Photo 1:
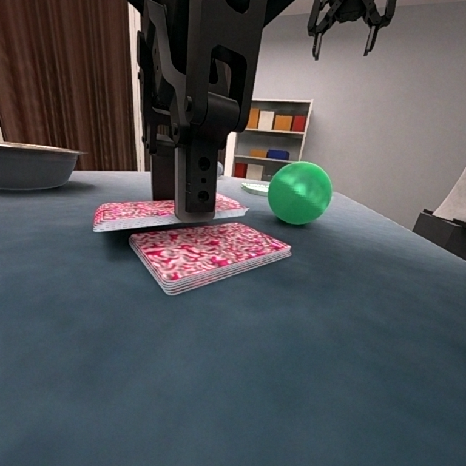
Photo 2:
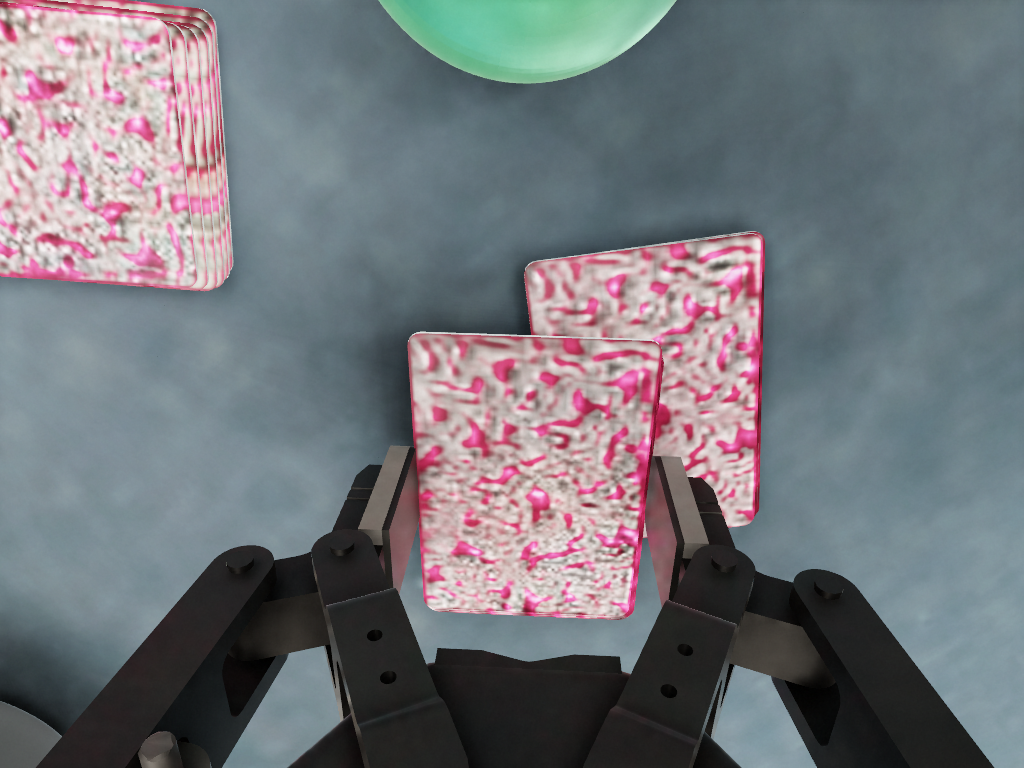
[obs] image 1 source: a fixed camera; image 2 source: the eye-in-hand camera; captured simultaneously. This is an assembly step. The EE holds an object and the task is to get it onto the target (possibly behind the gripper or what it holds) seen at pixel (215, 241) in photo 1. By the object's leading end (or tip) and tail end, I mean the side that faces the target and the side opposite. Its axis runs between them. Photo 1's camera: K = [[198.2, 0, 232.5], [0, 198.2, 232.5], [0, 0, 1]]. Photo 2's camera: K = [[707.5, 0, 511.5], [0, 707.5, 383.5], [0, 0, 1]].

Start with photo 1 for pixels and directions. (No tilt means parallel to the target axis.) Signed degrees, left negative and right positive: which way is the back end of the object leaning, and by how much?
-5°
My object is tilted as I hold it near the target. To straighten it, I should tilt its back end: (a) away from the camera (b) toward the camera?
b
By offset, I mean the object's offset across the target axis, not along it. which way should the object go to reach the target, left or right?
right
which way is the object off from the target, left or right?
left
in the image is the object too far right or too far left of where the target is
too far left
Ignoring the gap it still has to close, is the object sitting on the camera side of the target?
No
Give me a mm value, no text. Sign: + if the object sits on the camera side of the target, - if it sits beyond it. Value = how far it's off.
-21.6
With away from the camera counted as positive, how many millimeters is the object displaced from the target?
21.6 mm
